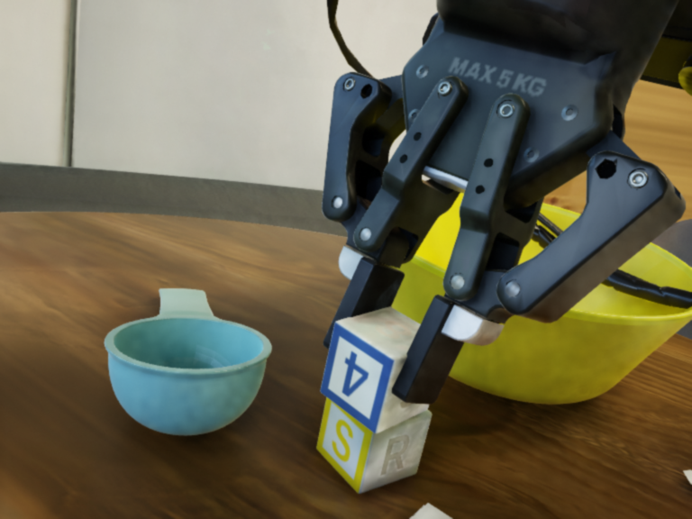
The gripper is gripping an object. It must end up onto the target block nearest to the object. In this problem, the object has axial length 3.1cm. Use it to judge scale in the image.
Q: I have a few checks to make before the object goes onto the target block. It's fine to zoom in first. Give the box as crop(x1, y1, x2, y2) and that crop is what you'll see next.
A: crop(260, 250, 500, 490)
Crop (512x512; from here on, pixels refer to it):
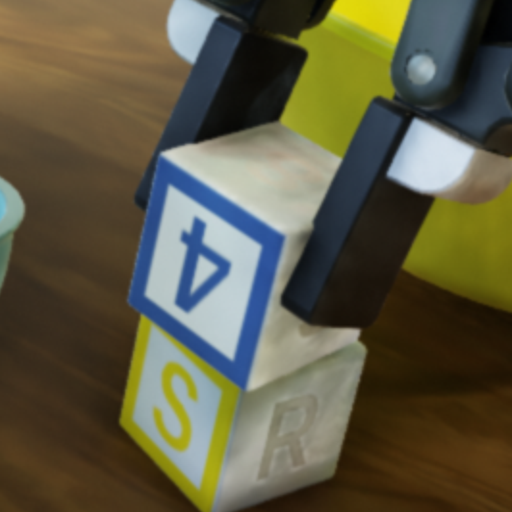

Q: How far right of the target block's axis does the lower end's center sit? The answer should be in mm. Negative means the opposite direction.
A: -2.2

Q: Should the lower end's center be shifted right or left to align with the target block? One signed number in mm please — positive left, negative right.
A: -2.2

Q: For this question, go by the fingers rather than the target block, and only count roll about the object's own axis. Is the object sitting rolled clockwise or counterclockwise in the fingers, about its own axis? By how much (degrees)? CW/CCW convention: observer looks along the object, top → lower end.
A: counterclockwise, 1.0°

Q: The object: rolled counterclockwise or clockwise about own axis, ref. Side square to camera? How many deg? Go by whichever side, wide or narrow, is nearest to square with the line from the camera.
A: clockwise, 35.6°

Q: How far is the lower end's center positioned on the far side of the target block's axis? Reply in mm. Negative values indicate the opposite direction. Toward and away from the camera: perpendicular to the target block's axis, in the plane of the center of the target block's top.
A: -6.7

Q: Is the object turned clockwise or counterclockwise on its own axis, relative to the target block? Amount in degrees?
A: counterclockwise, 9.1°

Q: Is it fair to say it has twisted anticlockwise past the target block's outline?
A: Yes

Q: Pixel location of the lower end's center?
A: [242, 323]

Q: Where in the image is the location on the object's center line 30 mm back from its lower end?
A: [277, 173]

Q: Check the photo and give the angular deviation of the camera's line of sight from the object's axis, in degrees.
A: 57.8°

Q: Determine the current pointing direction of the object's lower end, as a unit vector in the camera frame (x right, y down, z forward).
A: [-0.18, 0.91, 0.36]

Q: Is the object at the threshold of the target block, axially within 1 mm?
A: no

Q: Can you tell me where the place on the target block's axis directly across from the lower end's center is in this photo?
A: [259, 306]

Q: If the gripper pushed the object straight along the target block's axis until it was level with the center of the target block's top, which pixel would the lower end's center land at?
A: [239, 336]
